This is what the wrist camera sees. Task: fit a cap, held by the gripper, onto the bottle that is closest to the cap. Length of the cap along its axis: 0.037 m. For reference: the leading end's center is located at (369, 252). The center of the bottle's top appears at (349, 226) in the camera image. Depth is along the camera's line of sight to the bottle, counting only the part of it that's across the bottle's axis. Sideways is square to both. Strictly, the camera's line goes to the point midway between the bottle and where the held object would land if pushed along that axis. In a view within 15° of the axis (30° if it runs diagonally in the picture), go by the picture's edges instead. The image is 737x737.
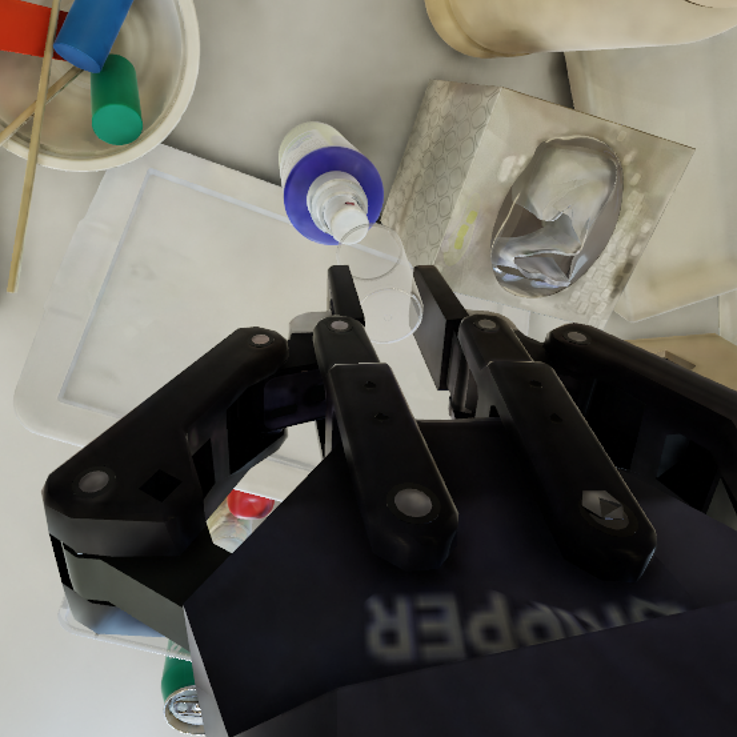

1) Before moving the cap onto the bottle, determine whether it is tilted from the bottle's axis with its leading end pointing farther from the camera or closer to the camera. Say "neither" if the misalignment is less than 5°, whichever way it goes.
Closer
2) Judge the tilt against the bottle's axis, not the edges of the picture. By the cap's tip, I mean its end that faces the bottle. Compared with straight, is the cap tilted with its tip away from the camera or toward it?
It's tilted with its tip toward the camera.
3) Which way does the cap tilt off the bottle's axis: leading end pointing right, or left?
Right
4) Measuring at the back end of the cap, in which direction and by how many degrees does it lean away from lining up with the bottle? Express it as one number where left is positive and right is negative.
+7°
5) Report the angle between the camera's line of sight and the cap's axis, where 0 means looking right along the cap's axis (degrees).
32
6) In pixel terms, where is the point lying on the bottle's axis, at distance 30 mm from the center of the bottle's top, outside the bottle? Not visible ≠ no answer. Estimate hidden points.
(361, 249)
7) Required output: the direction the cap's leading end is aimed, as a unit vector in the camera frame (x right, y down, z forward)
[-0.03, -0.53, 0.85]
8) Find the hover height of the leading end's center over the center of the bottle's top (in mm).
37.2
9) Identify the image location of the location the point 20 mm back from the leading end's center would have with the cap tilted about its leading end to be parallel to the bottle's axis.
(380, 272)
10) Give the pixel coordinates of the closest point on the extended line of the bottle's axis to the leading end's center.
(365, 255)
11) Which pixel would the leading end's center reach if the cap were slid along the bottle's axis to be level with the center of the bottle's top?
(353, 224)
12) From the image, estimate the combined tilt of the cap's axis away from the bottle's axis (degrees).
12
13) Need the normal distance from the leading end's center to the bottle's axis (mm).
1.7
